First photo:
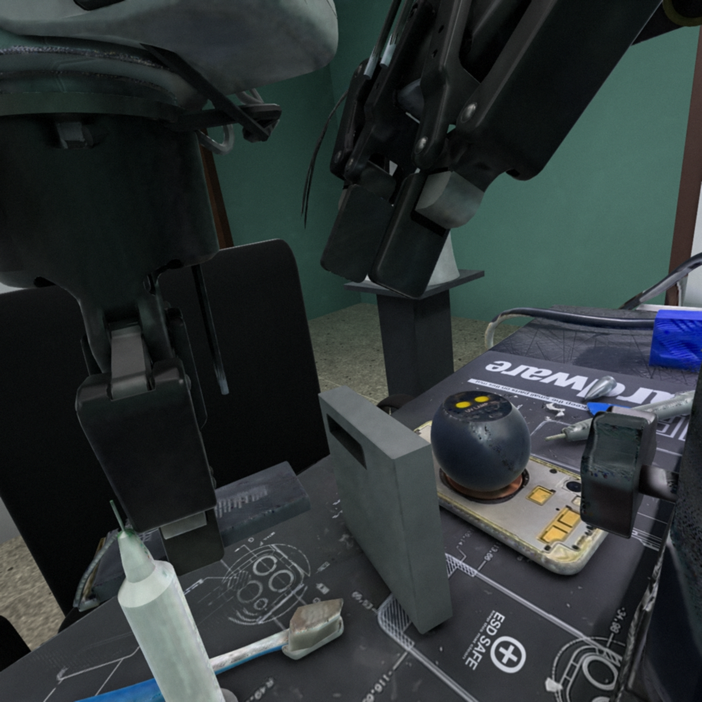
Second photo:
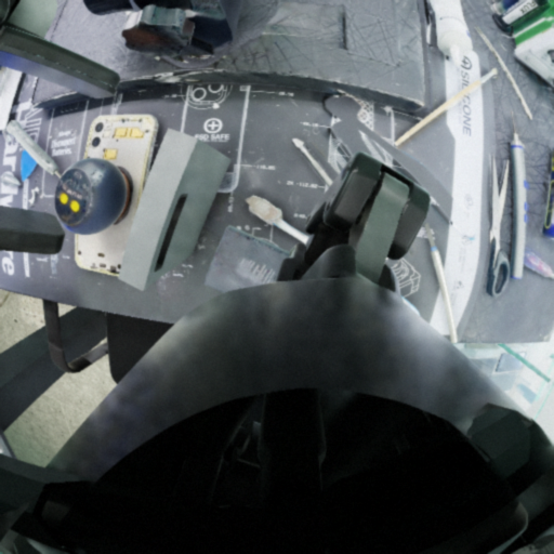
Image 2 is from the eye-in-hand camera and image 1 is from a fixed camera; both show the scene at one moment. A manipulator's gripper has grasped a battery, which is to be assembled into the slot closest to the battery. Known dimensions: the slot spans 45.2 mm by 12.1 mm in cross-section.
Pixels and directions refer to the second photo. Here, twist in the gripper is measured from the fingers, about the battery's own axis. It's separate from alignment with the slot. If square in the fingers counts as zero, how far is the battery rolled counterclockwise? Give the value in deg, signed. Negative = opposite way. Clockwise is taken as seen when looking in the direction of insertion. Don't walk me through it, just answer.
5.4
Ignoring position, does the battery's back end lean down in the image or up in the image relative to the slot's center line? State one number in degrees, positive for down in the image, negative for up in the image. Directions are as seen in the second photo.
-0.2
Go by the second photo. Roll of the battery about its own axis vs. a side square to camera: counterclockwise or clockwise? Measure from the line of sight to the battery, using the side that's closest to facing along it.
counterclockwise
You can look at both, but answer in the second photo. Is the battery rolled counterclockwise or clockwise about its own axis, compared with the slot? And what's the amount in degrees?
1.9° counterclockwise
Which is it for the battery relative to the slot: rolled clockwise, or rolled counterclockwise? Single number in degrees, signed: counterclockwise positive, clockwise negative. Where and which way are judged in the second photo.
1.9
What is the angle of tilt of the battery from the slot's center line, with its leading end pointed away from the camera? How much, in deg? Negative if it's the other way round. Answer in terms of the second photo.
-0.5
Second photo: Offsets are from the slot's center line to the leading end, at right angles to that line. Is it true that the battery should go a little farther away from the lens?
No
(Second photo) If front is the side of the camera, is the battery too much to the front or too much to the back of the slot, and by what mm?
Too much to the back, 19.2 mm.
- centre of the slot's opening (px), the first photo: (344, 438)
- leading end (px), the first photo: (299, 481)
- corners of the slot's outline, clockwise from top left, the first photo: (326, 413), (361, 445), (365, 467), (330, 432)
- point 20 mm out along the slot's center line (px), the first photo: (308, 451)
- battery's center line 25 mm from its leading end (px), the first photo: (252, 501)
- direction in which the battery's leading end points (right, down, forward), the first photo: [0.90, -0.28, 0.35]
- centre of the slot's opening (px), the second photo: (169, 233)
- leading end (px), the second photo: (214, 254)
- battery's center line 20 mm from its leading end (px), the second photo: (243, 267)
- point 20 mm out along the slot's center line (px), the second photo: (199, 247)
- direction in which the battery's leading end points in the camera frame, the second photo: [-0.91, -0.41, -0.12]
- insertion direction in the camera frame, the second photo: [-0.91, -0.41, -0.11]
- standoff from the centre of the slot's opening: 26.9 mm
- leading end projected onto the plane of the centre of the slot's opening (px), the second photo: (177, 237)
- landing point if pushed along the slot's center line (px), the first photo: (345, 463)
